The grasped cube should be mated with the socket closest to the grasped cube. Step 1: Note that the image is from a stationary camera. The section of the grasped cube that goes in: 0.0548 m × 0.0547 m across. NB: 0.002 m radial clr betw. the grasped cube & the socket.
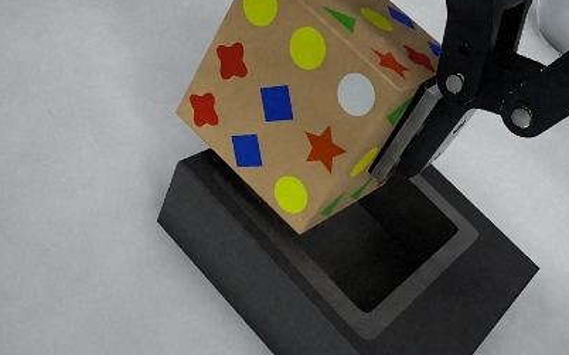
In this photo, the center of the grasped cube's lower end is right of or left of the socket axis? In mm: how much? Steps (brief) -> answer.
Leading end at [286, 154], socket at [357, 206]
Gap along the axis ≈ 5.4 mm
Pushed straight in, it lands at [281, 164]
Its miss has a component of 86.7 px left
Scale that way ≈ 2.97 px/mm
Offset = 86.7 / 2.97 = 29.2 mm
=> 29.2 mm left
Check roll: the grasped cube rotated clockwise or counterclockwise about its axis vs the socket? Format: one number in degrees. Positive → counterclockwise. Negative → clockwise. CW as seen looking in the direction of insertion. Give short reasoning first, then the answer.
Across its leading end, its midline runs from [231, 100] to [344, 209]
Matched to the socket, that would run from [233, 100] to [342, 210]
So it's rolled about 2° counterclockwise
=> 2
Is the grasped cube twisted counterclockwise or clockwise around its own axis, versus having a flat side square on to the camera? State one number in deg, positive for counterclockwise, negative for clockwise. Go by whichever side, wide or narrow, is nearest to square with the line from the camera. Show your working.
Across its leading end, its midline runs from [231, 100] to [344, 209]
Square to the camera, that would run from [215, 108] to [354, 197]
So it's rolled about 21° clockwise
=> -21
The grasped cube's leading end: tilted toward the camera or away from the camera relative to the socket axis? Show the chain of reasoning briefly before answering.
Leading end at [286, 154]
50 mm back along its center line: [367, 33]
If it were straight, that would be at [346, 38]
The difference has a component of 18.7 px away from the camera
At about 1.8 px/mm, that's 18.7 / 1.8 = 10.4 mm
Its top leans asin(10.4 / 50) = 12° that way, so its leading end points toward the camera
=> Toward
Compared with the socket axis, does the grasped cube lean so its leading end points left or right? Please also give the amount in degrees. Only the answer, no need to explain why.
4 degrees left
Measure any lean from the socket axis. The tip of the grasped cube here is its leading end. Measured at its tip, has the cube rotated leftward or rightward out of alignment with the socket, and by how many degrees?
Leftward, 4°
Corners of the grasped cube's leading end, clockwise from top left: [172, 113], [278, 91], [381, 187], [297, 237]
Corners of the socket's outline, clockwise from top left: [236, 178], [351, 122], [460, 229], [365, 316]
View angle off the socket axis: 46 degrees
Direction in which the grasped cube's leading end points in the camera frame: [-0.56, 0.71, 0.43]
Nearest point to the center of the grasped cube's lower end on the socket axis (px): [364, 196]
